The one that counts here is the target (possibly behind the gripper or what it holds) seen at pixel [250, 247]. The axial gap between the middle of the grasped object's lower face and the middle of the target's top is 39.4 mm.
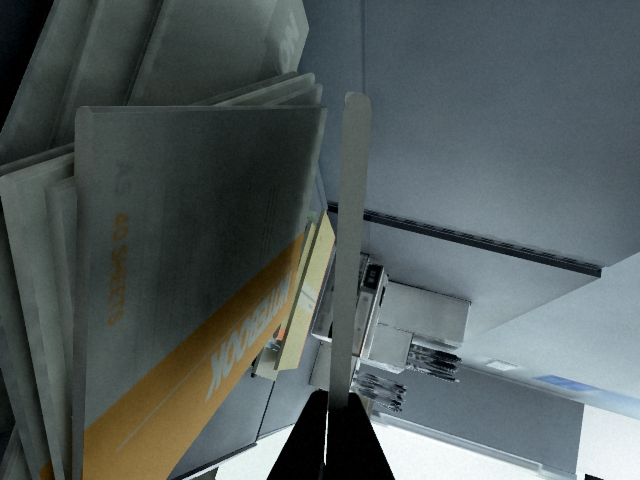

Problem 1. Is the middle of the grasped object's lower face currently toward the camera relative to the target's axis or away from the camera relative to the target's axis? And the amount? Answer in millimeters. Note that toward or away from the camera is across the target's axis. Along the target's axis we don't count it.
Toward, 6 mm
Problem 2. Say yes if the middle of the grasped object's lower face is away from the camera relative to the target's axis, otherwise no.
No
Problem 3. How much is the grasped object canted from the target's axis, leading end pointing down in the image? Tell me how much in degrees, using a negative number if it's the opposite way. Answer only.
12
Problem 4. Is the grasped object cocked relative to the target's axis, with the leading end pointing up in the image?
No
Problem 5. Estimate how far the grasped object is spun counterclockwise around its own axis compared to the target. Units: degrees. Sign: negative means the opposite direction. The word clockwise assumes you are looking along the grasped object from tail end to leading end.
0
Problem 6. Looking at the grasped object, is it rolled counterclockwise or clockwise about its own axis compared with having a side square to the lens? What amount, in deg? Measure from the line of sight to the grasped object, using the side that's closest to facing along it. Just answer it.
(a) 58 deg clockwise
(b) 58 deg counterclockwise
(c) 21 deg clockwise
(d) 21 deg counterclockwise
d
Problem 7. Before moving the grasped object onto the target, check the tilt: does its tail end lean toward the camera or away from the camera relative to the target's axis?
Away
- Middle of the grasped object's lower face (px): (336, 270)
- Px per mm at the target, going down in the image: 2.3
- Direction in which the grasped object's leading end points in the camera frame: [-1.00, -0.05, 0.04]
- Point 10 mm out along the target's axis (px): (272, 253)
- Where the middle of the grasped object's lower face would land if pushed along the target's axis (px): (246, 246)
